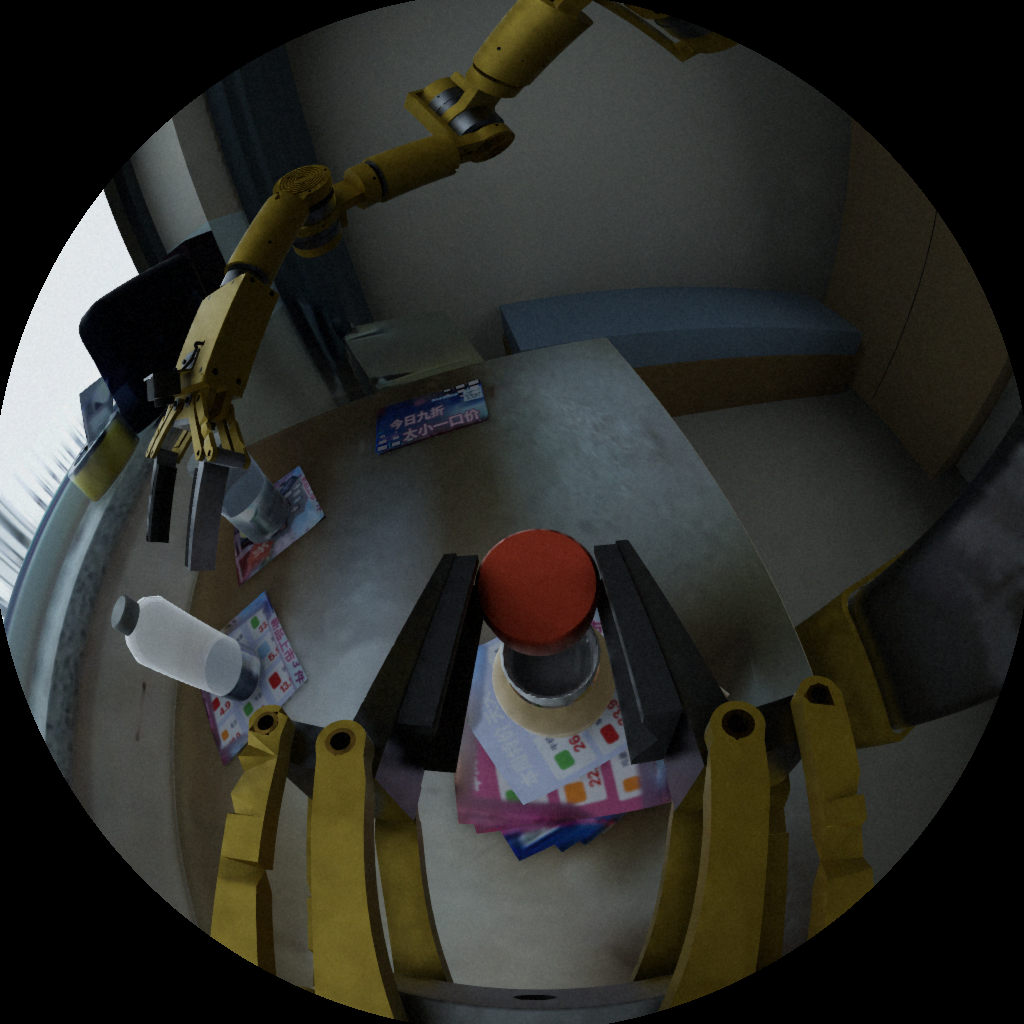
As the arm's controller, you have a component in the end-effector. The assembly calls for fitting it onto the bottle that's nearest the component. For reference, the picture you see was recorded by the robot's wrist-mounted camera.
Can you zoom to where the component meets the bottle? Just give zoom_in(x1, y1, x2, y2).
zoom_in(400, 450, 670, 720)
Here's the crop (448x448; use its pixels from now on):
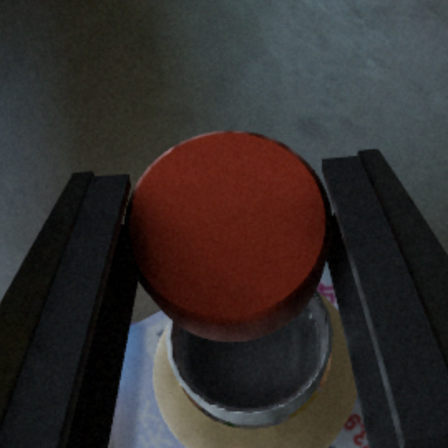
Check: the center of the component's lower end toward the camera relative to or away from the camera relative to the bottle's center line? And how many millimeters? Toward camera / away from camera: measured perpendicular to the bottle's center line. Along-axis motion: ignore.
Away, 18.0 mm
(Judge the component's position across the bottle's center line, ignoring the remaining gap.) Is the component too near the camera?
No
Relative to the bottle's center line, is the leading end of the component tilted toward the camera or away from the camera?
Away
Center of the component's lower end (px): [233, 251]
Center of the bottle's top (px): [249, 336]
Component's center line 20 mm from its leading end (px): [226, 219]
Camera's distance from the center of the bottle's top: 13.1 cm
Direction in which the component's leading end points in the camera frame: [0.13, 0.52, 0.84]
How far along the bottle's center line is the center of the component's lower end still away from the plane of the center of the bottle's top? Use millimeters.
Unclear when looking along the axis: about 0 to 12 mm. A look from the side would settle it.
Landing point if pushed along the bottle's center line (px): [234, 260]
